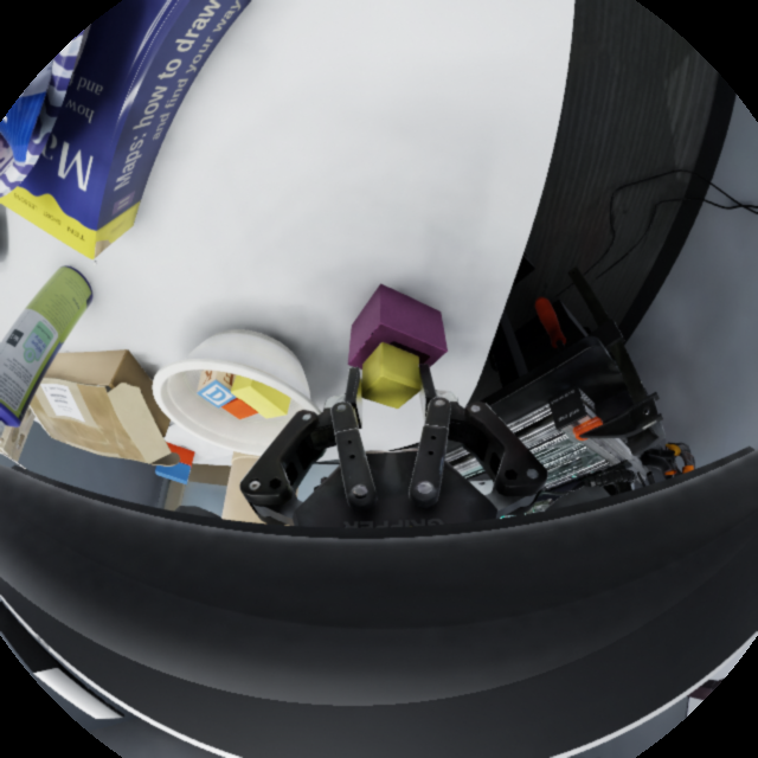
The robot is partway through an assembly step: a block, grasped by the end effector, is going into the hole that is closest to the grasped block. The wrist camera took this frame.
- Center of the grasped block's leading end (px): (390, 359)
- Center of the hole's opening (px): (400, 360)
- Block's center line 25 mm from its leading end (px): (390, 390)
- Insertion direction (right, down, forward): [0.01, -0.81, 0.59]
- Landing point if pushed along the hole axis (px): (390, 358)
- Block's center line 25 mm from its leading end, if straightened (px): (390, 390)
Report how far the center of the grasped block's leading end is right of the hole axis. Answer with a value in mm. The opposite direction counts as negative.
-7
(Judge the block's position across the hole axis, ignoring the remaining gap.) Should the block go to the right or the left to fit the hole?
It should go to the right.
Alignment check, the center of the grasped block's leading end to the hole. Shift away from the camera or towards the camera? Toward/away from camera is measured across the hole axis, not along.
Away
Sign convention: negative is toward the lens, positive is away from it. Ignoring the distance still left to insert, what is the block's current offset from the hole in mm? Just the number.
-3
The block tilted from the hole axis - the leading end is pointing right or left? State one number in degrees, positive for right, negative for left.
1
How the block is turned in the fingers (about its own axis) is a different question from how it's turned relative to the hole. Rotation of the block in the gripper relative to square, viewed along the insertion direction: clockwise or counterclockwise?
Clockwise
